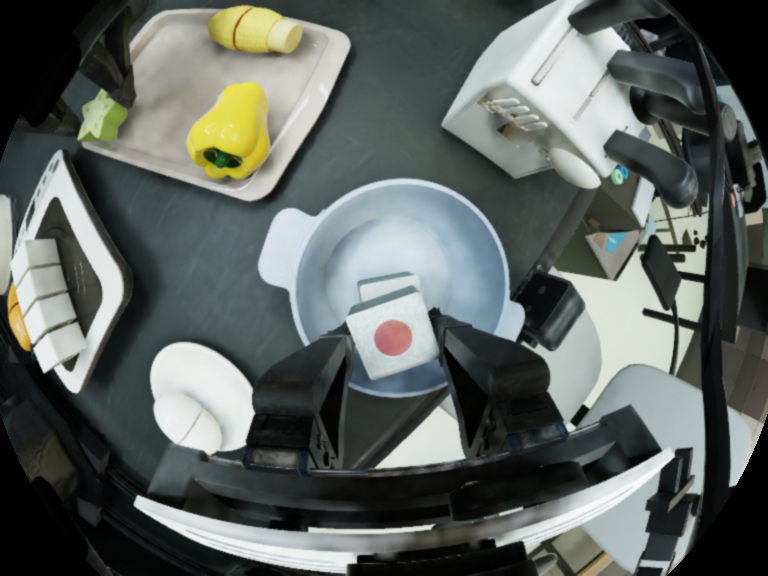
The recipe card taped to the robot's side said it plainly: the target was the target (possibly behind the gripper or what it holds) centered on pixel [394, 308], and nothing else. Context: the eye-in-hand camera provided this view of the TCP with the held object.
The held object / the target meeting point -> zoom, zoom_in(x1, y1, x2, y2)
zoom_in(300, 250, 460, 410)
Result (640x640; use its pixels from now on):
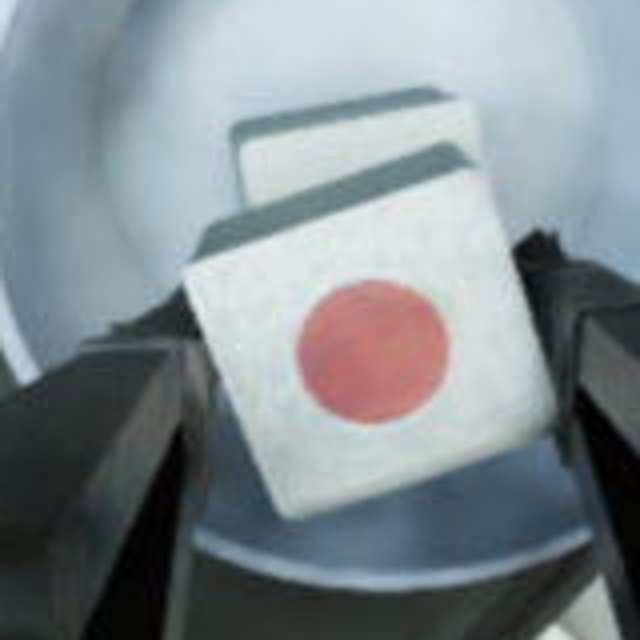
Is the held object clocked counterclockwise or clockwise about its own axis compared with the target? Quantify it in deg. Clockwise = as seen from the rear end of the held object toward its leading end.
counterclockwise, 9.9 deg
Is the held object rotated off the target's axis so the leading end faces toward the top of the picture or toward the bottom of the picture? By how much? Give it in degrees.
up, 0.2 deg
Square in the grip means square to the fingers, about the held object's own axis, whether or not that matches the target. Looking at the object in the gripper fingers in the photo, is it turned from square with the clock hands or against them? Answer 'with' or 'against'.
against
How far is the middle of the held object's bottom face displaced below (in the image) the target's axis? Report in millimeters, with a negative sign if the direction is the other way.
5.4
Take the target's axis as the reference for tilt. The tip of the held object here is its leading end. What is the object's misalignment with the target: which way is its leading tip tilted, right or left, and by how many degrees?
Right, 9.0 degrees
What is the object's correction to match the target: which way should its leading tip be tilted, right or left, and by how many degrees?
Left, 9.0 degrees
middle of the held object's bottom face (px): (369, 301)
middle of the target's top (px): (376, 234)
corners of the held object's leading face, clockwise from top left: (196, 227), (457, 135), (534, 369), (286, 454)
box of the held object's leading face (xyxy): [196, 135, 534, 454]
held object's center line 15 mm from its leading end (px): (375, 336)
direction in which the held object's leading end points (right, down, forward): [-0.02, -0.16, 0.99]
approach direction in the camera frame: [-0.17, -0.16, 0.97]
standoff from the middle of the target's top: 16.9 mm
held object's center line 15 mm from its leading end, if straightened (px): (393, 335)
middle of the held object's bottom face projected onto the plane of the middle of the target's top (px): (346, 269)
